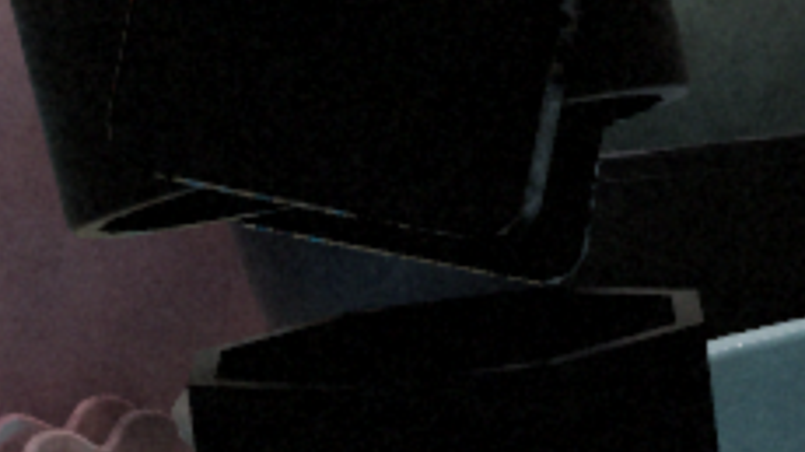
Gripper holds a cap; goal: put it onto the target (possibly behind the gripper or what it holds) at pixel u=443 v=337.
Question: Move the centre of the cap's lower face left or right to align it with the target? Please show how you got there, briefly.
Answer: Leading end at (380, 165), target at (443, 337)
Gap along the axis ≈ 9.5 mm
Pushed straight on, it lands at (401, 341)
Its miss has a component of 42.0 px left
Scale that way ≈ 18.92 px/mm
Offset = 42.0 / 18.92 = 2.2 mm
=> Right

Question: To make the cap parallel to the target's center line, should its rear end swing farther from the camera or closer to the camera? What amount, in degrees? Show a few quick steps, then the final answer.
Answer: If it were straight, the cap would be seen about 83° from end-on
It's seen about 94° from end-on
Its rear end leans 94 - 83 = 11° farther from the camera, so its leading end points closer to the camera
=> Closer, 11°

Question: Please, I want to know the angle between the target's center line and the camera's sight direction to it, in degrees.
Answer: 81°

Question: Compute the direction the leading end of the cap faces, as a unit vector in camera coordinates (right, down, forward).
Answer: [0.22, 0.98, -0.02]

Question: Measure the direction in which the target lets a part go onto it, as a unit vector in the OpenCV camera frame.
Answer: [0.14, 0.97, 0.19]
